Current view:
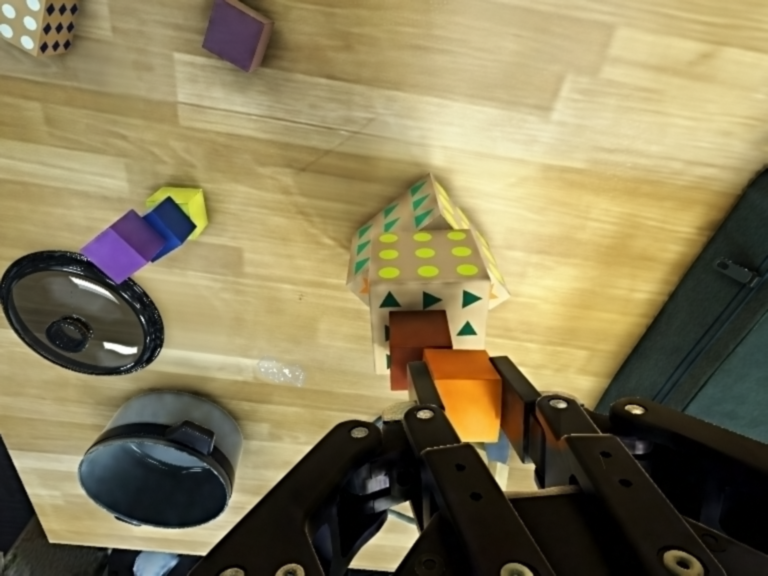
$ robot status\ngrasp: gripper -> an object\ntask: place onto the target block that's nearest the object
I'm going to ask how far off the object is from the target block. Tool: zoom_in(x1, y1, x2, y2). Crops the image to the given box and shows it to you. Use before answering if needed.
zoom_in(330, 280, 550, 500)
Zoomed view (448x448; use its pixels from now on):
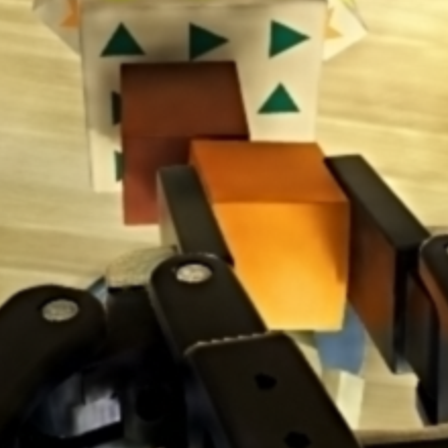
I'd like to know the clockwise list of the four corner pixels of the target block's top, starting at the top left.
(120, 136), (251, 133), (245, 224), (123, 227)
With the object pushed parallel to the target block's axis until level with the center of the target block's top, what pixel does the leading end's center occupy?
(245, 181)
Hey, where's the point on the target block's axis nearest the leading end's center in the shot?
(186, 199)
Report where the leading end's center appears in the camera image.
(248, 198)
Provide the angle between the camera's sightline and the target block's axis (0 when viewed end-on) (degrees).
43
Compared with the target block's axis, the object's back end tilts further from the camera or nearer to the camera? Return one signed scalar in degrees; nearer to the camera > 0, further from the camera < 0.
+16
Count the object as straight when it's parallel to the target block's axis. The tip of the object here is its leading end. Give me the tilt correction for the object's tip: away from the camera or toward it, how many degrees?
Toward the camera, 16°
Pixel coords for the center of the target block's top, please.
(184, 182)
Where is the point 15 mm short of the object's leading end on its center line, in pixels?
(265, 237)
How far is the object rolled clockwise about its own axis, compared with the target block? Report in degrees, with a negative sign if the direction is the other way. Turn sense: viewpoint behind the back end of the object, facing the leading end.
+5
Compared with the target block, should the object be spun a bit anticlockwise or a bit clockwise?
anticlockwise
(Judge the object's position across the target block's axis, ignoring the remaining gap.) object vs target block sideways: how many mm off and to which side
12.2 mm, right
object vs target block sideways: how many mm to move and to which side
12.2 mm, left
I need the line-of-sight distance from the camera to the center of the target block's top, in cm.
18.7 cm
